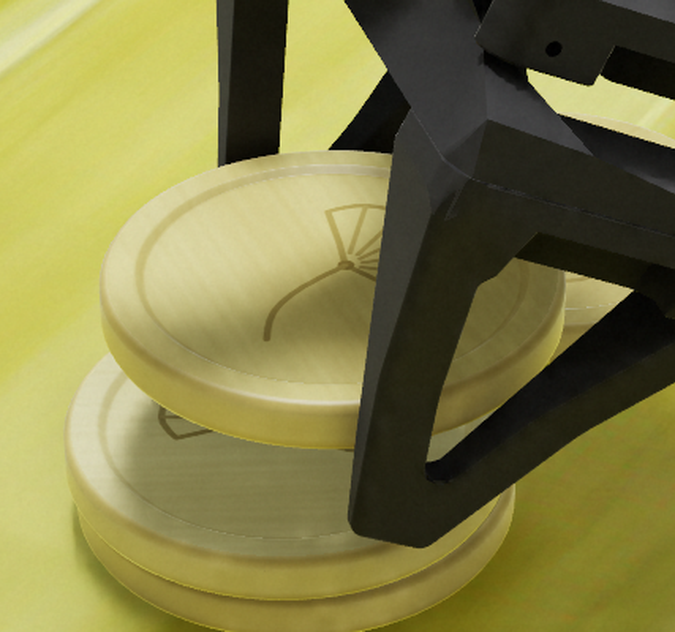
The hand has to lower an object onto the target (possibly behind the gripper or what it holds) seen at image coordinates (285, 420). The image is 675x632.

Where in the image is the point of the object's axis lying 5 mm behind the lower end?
[331, 290]
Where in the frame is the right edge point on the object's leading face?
[562, 313]
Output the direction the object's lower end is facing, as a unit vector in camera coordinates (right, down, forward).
[0.02, 0.82, 0.57]
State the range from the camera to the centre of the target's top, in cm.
56.9 cm
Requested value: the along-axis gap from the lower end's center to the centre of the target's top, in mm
26.6 mm
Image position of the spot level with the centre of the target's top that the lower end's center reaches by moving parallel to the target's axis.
[332, 441]
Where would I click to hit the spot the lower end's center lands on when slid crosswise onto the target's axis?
[283, 294]
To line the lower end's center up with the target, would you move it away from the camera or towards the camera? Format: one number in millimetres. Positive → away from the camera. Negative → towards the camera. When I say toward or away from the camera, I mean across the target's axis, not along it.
6.4
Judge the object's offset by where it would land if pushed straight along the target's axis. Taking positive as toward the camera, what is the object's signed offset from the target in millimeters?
+6.4 mm
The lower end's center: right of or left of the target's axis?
Right
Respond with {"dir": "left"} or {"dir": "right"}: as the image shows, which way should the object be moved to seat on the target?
{"dir": "left"}
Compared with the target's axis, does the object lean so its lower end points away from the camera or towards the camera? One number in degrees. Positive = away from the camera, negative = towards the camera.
-1
